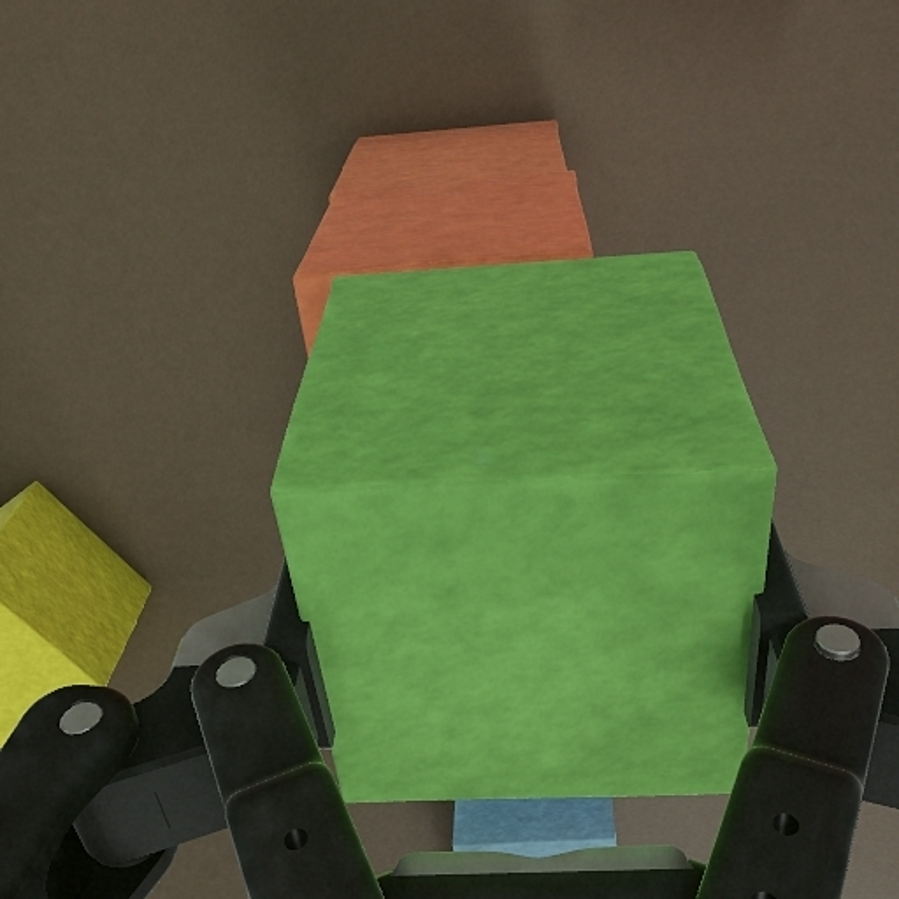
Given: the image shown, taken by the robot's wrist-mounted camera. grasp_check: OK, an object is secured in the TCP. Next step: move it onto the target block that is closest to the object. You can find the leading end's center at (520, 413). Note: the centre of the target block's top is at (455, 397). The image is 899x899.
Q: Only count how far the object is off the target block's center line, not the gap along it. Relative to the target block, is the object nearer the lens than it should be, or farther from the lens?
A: Nearer
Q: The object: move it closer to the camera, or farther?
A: Farther
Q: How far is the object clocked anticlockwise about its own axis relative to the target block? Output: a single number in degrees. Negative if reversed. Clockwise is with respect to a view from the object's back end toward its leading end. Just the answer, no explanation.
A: -1
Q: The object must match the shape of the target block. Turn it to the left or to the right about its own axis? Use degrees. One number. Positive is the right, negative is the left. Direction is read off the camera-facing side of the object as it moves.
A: -1
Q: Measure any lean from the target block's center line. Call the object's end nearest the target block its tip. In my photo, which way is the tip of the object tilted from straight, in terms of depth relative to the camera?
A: Toward the camera
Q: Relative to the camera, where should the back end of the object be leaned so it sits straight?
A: Toward the camera
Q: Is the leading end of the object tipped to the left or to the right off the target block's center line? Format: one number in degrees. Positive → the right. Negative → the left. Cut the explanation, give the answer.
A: -1
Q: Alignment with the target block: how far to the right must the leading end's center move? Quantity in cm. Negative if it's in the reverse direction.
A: -1.32
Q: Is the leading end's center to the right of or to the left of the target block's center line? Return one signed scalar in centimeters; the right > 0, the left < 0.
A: 1.32
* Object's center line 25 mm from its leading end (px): (524, 496)
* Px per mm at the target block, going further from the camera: 4.1
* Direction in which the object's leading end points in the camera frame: [0.03, -0.58, 0.82]
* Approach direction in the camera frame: [0.05, -0.50, 0.86]
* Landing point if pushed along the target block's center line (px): (519, 348)
